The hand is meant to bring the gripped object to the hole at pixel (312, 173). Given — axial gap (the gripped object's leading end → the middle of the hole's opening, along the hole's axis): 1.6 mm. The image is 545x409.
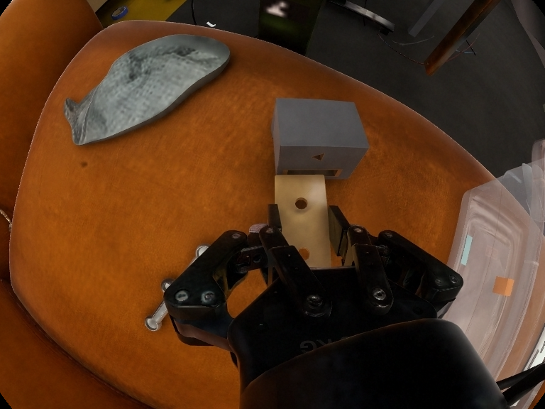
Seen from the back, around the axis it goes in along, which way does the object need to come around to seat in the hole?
Clockwise
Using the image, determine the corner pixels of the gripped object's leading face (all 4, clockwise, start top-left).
(274, 174), (324, 174), (322, 179), (275, 180)
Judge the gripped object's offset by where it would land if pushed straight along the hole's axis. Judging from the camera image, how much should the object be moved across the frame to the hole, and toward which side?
11 mm toward the right
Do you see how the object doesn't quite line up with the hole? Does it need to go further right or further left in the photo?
It needs to go further right.
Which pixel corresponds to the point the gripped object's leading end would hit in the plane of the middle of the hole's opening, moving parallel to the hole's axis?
(299, 175)
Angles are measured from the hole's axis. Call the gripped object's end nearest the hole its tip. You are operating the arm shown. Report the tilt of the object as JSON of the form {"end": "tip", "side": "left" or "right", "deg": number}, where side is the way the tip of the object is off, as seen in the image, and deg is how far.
{"end": "tip", "side": "right", "deg": 3}
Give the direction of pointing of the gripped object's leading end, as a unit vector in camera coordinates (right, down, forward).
[0.00, -0.94, 0.35]
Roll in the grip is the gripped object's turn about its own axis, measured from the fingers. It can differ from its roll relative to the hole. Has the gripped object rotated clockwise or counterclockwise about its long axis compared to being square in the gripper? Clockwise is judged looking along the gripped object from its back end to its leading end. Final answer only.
counterclockwise
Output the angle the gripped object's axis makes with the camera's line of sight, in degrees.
63
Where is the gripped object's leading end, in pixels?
(299, 177)
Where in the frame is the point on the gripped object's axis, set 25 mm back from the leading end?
(300, 206)
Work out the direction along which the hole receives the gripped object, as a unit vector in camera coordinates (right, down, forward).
[-0.05, -0.93, 0.37]
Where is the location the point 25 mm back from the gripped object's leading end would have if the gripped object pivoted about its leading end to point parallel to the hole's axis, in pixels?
(302, 205)
